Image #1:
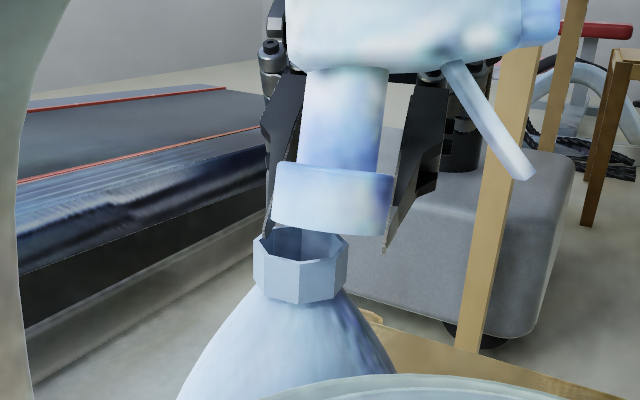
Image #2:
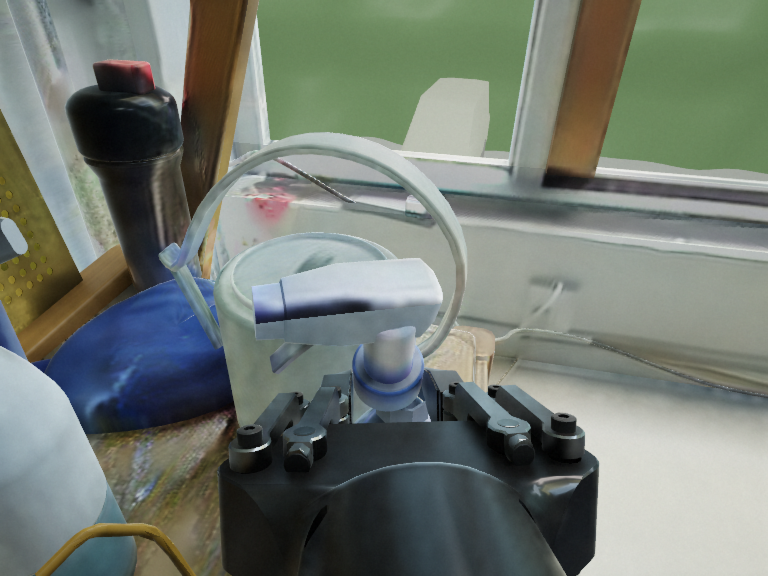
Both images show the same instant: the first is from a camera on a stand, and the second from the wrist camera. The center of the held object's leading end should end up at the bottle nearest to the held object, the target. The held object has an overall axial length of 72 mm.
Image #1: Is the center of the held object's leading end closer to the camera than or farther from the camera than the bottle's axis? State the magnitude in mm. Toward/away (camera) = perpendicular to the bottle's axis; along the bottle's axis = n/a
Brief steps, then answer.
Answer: Image #1: lower end at [328, 225], bottle at [301, 242]
Image #2: lower end at [387, 379], bottle at [403, 390]
Let g be the gap along the axis, d the offset away from image #1's camera, and s the offset to the right in image #1
s ≈ 7.6 mm
In image #1 it looks 4.9 mm out along the axis: 0.9 g + 0.43 d - 0.01 s = 4.9
In image #2 it looks 4.5 mm out along the axis: 0.71 g - 0.67 d - 0.24 s = 4.5
Solving: g = 6.7 mm, d = -2.4 mm
Final answer: Closer, 2.4 mm

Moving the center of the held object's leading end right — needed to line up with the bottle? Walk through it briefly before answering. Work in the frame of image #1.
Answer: Lower end at [328, 225], bottle at [301, 242]
Gap along the axis ≈ 6.7 mm
Pushed straight on, it lands at [327, 247]
Its miss has a component of 26.8 px right
Scale that way ≈ 3.54 px/mm
Offset = 26.8 / 3.54 = 7.6 mm
Final answer: No

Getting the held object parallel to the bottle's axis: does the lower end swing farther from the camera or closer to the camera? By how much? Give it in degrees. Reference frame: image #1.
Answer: Farther, 17°
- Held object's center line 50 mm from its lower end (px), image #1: [351, 42]
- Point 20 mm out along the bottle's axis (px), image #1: [303, 175]
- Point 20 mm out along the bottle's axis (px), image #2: [405, 358]
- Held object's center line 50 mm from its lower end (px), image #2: [390, 317]
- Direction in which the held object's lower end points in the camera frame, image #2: [-0.02, 0.63, 0.77]
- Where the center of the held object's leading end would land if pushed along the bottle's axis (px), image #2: [387, 389]
